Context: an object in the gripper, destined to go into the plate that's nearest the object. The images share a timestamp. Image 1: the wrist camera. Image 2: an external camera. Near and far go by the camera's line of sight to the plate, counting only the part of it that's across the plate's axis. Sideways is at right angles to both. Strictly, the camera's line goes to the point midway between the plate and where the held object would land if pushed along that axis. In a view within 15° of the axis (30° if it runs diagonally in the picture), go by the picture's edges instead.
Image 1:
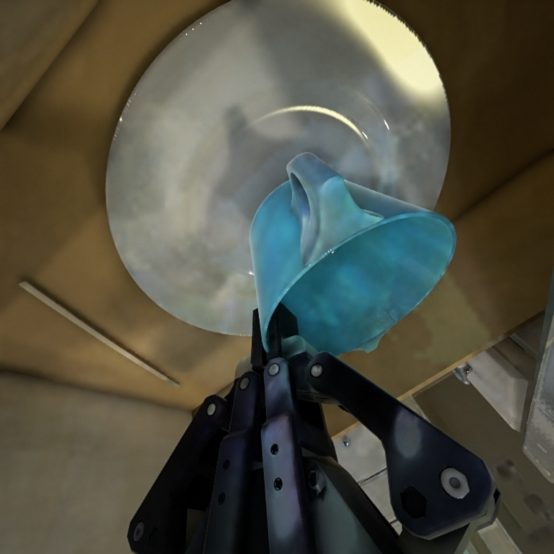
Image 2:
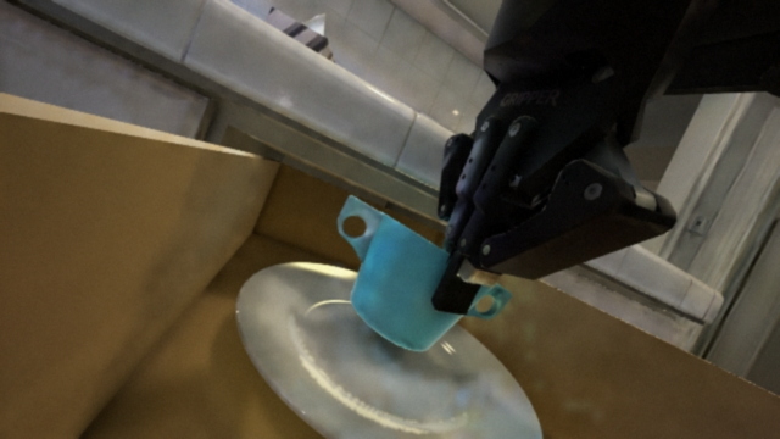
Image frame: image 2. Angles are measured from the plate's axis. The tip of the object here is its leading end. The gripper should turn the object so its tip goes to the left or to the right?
So the tip goes to the right.
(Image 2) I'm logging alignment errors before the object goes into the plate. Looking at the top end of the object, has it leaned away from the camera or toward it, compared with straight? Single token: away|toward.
away
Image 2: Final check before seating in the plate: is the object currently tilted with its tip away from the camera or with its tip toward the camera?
It is tilted with its tip 5° toward the camera.
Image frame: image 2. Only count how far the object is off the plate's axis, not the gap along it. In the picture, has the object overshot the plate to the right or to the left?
It has overshot to the left.
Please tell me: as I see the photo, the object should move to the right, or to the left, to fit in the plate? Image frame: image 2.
To the right
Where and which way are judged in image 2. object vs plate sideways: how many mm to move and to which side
9.4 mm, right
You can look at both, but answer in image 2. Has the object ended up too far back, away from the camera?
No
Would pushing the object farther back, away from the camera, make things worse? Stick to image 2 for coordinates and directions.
No
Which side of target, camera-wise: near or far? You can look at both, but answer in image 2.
Near.
